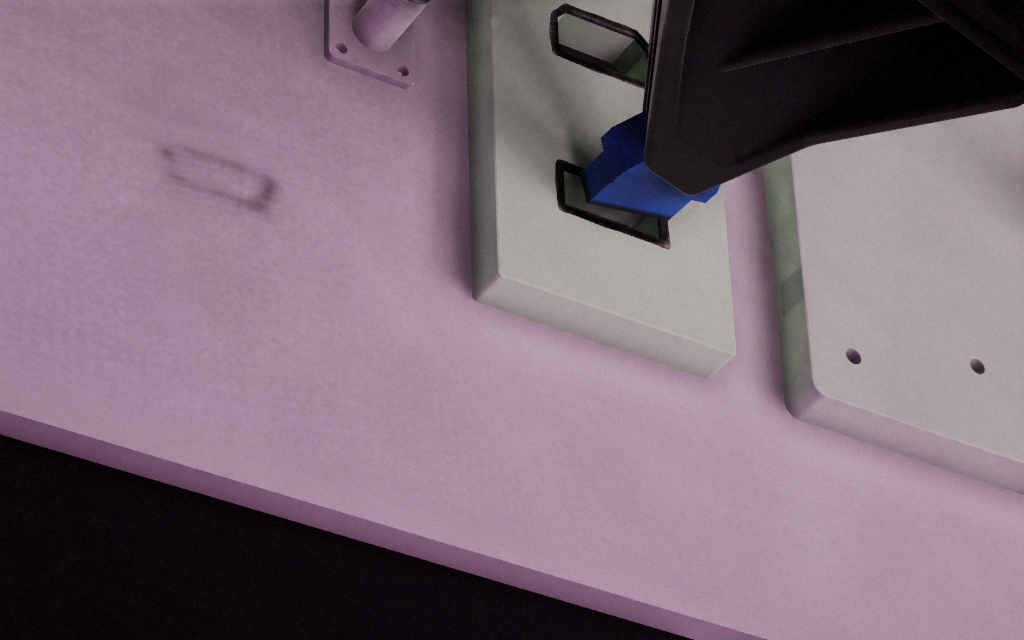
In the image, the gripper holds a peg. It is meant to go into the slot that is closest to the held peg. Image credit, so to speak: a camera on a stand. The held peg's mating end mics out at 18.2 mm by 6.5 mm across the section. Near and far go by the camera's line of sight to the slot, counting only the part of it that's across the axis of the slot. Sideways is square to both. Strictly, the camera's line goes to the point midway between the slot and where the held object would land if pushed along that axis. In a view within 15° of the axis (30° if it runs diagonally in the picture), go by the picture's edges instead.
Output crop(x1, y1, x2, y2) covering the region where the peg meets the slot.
crop(470, 50, 690, 270)
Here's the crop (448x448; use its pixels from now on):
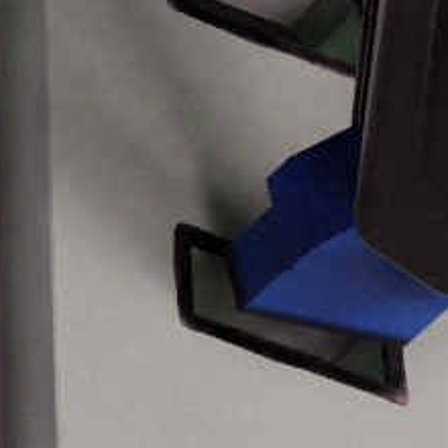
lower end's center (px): (314, 298)
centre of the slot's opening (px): (290, 312)
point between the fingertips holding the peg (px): (396, 214)
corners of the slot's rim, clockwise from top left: (189, 238), (385, 308), (390, 386), (192, 316)
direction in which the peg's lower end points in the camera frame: [-0.56, 0.50, 0.66]
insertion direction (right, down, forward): [-0.52, 0.52, 0.68]
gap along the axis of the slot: 3 mm
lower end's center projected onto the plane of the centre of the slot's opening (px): (295, 317)
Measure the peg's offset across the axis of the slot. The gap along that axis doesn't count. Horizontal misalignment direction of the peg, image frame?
right
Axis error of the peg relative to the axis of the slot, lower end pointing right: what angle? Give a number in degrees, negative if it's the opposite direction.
-3
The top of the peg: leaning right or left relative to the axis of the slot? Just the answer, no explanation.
right
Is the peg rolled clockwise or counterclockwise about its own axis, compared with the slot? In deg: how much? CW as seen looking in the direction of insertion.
11° counterclockwise
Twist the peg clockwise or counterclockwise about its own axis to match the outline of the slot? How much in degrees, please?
11° clockwise
